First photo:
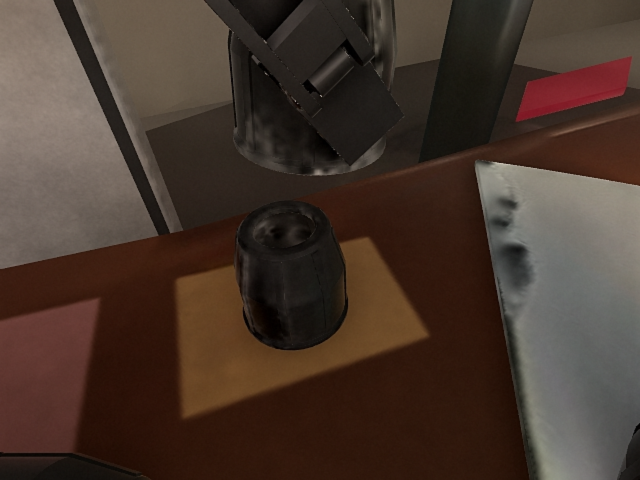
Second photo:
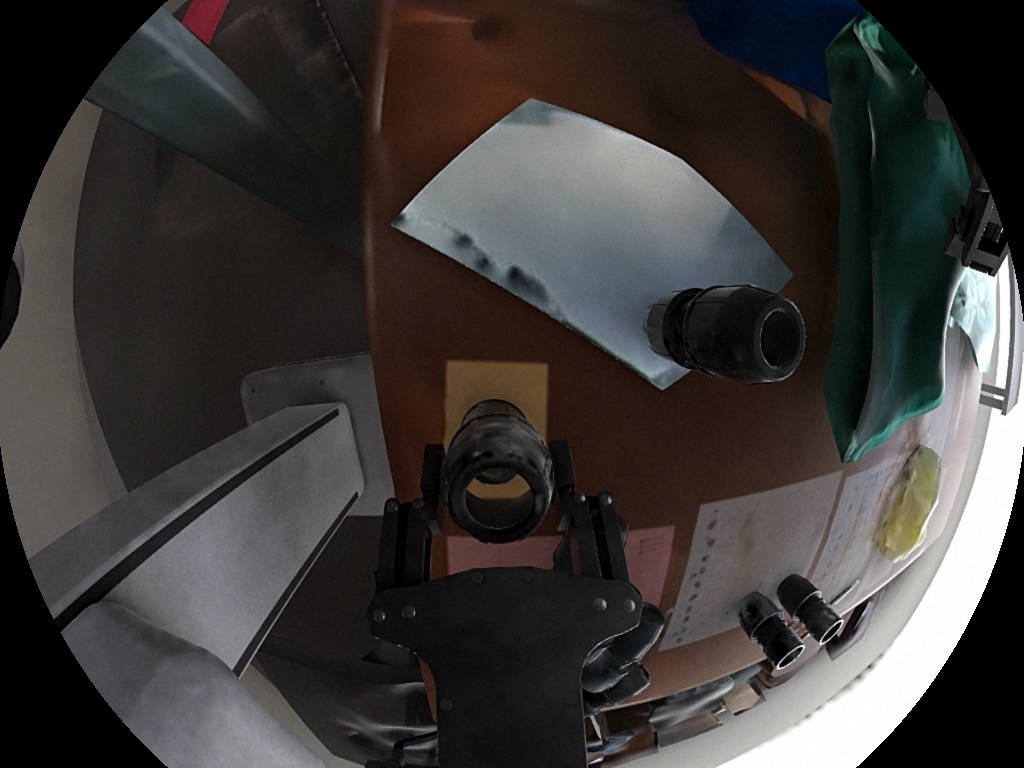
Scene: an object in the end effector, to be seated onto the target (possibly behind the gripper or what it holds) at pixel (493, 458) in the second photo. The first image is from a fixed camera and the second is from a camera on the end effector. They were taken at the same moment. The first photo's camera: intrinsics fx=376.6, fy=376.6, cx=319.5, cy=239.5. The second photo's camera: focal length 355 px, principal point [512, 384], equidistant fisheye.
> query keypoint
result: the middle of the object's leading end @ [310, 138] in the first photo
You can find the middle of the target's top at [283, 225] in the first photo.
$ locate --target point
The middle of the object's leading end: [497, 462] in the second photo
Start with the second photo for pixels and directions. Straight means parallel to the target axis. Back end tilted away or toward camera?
toward
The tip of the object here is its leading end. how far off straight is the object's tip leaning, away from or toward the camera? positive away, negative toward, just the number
+6°
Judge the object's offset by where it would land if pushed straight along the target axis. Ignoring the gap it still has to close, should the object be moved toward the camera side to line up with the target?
No
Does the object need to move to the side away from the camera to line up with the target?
Yes
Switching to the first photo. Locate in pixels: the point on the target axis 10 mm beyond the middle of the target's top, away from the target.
[280, 202]
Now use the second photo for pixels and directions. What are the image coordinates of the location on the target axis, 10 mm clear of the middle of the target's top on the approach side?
[493, 465]
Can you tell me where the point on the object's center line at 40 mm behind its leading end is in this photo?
[498, 495]
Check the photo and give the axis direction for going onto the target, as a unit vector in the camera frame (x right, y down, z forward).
[-0.04, -0.19, 0.98]
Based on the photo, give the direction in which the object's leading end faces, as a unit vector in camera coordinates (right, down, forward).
[-0.04, -0.08, 1.00]
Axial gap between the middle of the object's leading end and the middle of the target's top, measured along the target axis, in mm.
33 mm
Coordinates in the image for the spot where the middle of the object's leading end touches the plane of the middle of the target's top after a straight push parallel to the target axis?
[498, 438]
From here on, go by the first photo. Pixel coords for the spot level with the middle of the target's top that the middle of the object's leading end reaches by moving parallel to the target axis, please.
[316, 221]
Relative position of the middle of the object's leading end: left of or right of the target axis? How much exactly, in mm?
Right, 12 mm
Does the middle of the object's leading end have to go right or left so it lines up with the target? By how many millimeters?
Left, 12 mm
